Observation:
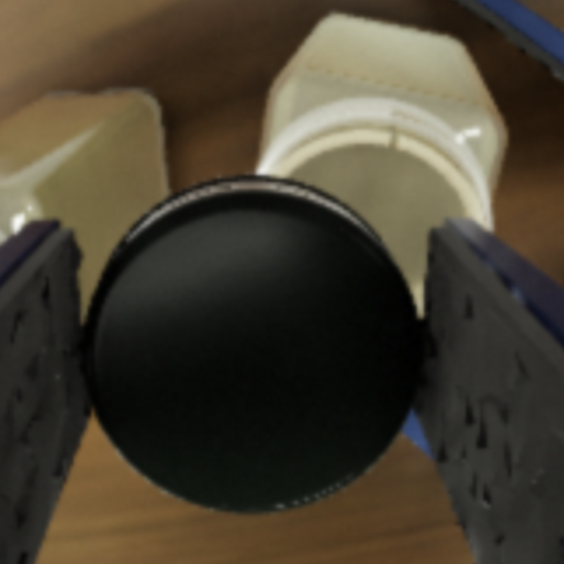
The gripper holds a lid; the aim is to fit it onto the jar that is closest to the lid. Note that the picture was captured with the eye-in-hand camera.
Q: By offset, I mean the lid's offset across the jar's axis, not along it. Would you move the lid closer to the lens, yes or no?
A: Yes

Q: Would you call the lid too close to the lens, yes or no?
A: No

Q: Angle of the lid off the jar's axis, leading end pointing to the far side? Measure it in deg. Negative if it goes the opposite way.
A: 16

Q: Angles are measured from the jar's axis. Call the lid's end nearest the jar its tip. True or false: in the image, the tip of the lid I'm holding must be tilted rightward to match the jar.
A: True

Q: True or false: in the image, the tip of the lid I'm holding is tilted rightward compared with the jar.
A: False

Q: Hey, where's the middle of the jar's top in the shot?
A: (366, 248)

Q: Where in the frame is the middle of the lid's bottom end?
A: (251, 334)

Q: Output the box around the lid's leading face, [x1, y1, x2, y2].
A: [93, 175, 408, 475]

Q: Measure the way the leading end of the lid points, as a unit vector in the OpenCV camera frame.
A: [-0.05, -0.23, 0.97]

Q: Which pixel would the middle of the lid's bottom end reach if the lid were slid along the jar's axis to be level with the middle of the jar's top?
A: (272, 275)

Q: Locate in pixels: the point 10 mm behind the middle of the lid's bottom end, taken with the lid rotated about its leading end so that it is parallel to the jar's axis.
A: (236, 376)

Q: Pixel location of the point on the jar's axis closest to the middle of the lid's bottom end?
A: (359, 305)
